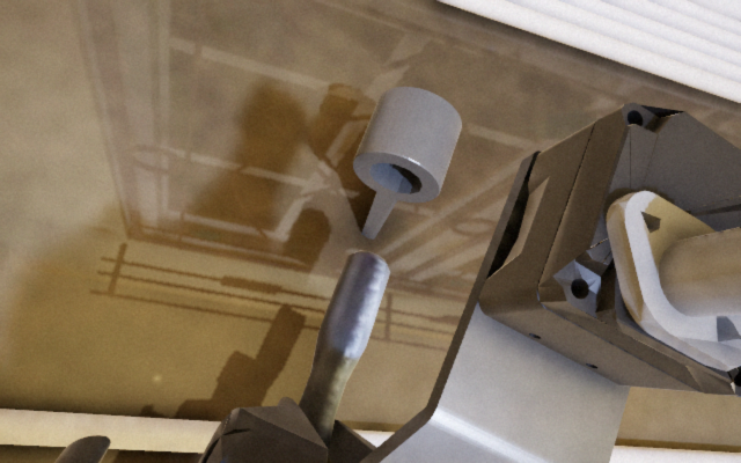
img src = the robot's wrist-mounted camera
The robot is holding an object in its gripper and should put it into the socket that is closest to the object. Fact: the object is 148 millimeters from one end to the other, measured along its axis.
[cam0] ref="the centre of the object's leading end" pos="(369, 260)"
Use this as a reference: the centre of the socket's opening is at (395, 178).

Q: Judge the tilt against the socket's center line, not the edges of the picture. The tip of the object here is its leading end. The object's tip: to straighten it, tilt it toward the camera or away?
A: Toward, by 12°.

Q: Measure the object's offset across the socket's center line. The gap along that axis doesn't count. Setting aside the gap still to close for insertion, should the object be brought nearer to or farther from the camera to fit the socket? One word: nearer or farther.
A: nearer

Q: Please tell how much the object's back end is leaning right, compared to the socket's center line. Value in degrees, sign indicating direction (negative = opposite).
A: +1

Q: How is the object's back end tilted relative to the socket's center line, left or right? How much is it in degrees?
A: right, 1°

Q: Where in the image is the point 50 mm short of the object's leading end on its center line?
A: (325, 390)

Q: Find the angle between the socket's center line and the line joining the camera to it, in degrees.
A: 63°

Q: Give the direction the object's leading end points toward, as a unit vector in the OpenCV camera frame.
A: [0.28, -0.79, 0.55]

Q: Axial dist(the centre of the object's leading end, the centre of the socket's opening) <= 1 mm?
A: no

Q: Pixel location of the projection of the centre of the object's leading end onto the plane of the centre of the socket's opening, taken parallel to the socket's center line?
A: (398, 183)
